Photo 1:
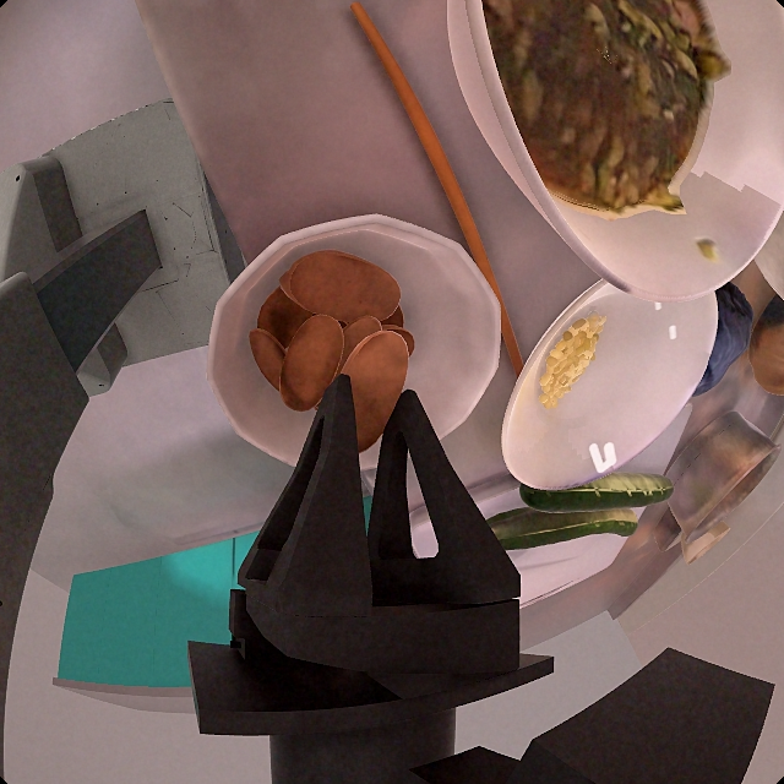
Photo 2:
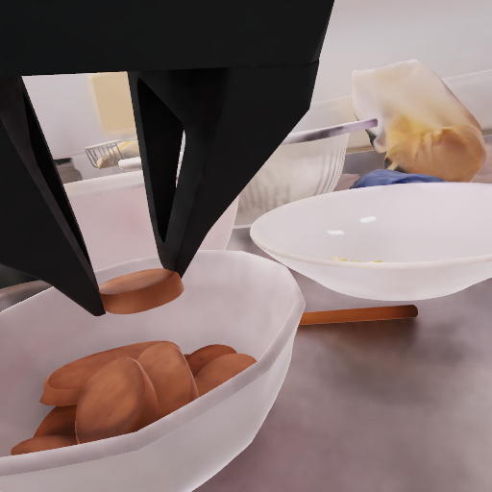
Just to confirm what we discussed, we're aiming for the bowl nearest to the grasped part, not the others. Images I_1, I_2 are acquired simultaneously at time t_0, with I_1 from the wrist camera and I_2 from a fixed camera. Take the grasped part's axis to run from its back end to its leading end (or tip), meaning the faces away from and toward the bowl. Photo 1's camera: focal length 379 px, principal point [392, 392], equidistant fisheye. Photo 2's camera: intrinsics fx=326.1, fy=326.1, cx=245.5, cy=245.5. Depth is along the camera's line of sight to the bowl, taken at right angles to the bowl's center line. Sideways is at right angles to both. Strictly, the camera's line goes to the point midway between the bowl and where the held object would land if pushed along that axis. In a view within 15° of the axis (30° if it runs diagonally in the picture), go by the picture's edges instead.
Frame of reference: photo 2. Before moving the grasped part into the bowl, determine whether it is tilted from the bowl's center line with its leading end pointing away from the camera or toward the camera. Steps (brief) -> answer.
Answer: Leading end at [140, 295]
10 mm back along its center line: [131, 266]
If it were straight, that would be at [132, 267]
The difference has a component of 1.9 px away from the camera
At about 0.92 px/mm, that's 1.9 / 0.92 = 2.1 mm
Its back end leans asin(2.1 / 10) = 12° that way, so its leading end points toward the camera
So: toward
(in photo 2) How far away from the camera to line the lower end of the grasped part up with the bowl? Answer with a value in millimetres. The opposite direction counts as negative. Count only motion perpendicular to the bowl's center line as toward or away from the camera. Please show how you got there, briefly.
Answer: Photo 2: leading end at [140, 295], bowl at [133, 307]
Photo 1: leading end at [363, 396], bowl at [362, 372]
Let g be the gap along the axis, d the offset away from photo 2's camera, and s the offset to the right in photo 2
s ≈ 3.2 mm
In photo 2 it looks 2.8 mm out along the axis: 0.92 g + 0.4 d - 0.01 s = 2.8
In photo 1 it looks 8.8 mm out along the axis: 0.59 g - 0.59 d + 0.55 s = 8.8
Solving: g = 5.8 mm, d = -6.2 mm
So: 6.2
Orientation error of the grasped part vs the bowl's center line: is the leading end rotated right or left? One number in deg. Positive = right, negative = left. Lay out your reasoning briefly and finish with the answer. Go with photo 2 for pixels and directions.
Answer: Leading end at [140, 295]
10 mm back along its center line: [131, 266]
If it were straight, that would be at [132, 267]
The difference has a component of 0.9 px left
At about 3.31 px/mm, that's 0.9 / 3.31 = 0.3 mm
Its back end leans asin(0.3 / 10) = 2° that way, so its leading end points right
So: 2
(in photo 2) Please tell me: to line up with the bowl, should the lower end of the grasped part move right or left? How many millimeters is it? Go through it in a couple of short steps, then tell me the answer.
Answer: Leading end at [140, 295], bowl at [133, 307]
Gap along the axis ≈ 5.7 mm
Pushed straight in, it lands at [144, 311]
Its miss has a component of 10.0 px right
Scale that way ≈ 3.14 px/mm
Offset = 10.0 / 3.14 = 3.2 mm
So: left, 3.2 mm
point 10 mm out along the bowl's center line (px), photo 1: [366, 388]
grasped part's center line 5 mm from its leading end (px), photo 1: [367, 402]
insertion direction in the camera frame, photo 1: [-0.23, -0.61, 0.76]
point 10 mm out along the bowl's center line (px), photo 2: [125, 280]
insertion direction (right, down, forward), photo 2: [0.15, 0.94, 0.30]
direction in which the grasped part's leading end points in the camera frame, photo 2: [0.25, 0.96, 0.12]
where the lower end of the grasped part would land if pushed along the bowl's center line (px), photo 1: [361, 386]
